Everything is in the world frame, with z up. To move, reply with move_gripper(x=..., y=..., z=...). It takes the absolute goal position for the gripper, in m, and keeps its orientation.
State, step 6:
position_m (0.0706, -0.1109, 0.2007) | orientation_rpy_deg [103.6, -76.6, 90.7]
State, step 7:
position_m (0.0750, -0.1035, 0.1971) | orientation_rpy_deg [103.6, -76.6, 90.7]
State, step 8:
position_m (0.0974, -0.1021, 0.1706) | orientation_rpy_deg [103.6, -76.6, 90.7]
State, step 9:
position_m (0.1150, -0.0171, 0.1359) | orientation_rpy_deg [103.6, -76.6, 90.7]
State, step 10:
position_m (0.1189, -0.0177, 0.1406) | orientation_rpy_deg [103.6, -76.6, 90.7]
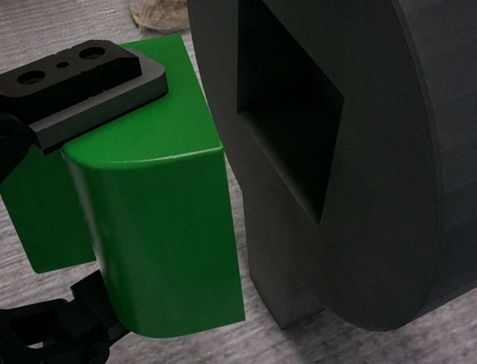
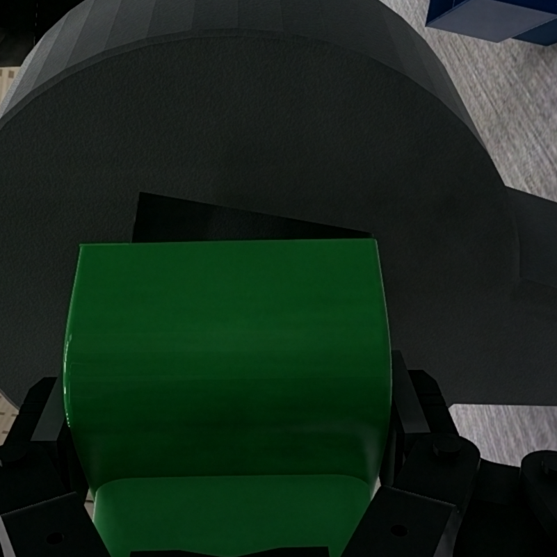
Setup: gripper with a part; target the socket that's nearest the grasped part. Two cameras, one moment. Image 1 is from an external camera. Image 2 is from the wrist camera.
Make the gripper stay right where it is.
move_gripper(x=0.1189, y=-0.0177, z=0.1406)
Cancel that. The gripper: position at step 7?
(0.0750, -0.1035, 0.1971)
